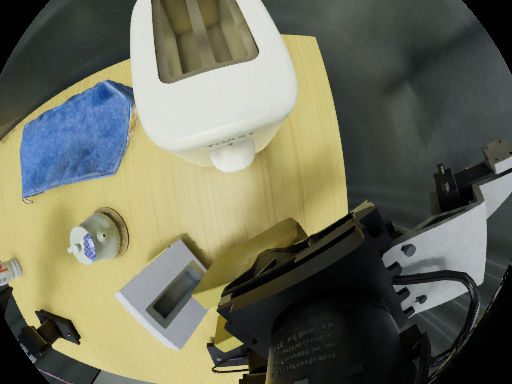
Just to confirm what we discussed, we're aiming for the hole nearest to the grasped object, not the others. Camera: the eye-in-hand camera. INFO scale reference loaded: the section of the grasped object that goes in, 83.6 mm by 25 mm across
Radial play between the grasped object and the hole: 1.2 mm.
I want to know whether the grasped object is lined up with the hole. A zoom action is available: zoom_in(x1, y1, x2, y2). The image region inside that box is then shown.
zoom_in(100, 104, 380, 384)
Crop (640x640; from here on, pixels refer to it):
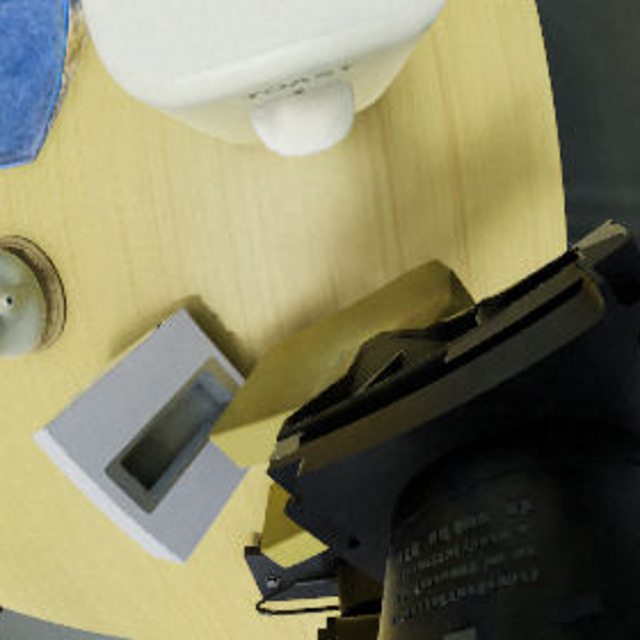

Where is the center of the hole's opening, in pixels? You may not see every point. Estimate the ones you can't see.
(182, 429)

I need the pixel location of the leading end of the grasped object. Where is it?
(253, 404)

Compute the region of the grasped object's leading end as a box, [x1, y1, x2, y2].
[205, 349, 292, 467]

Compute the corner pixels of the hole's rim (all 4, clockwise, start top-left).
(206, 367), (235, 399), (155, 498), (118, 462)

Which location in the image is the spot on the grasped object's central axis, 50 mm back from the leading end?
(315, 378)

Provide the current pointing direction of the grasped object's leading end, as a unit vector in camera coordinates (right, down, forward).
[-0.76, 0.52, 0.39]

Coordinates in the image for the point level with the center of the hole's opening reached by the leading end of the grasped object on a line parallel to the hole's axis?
(226, 413)

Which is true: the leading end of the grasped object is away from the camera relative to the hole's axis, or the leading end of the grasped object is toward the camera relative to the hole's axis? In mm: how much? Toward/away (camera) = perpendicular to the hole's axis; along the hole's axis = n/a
away, 34 mm

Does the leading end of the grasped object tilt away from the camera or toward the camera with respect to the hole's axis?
toward
